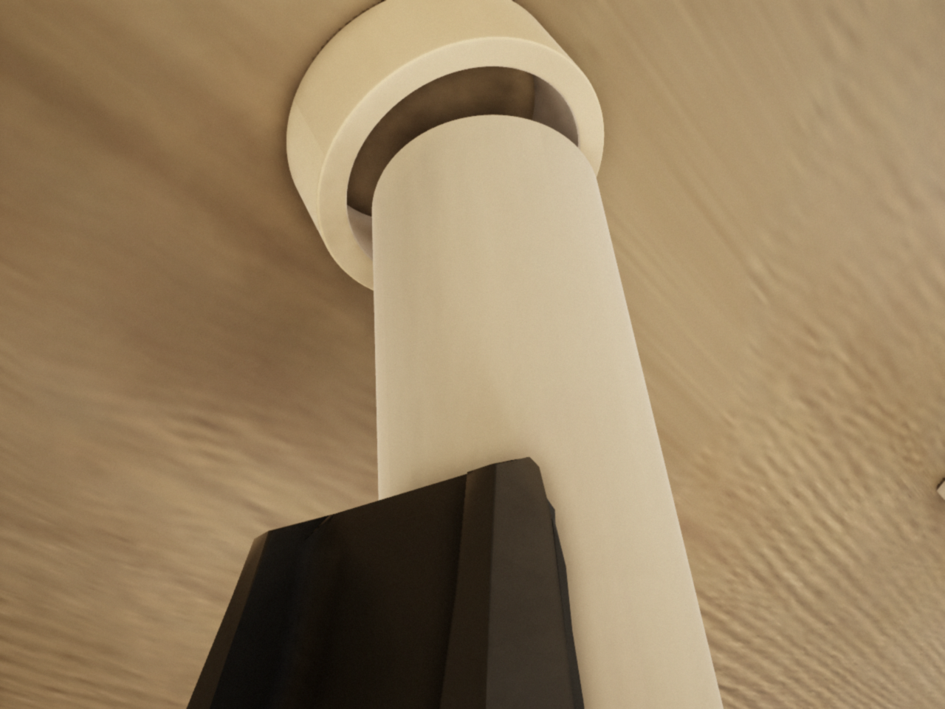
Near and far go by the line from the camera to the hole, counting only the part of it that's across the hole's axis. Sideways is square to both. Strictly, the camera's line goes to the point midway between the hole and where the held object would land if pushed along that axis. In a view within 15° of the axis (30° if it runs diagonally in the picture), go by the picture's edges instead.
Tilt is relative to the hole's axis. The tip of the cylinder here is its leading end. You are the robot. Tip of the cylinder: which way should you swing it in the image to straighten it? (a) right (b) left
b
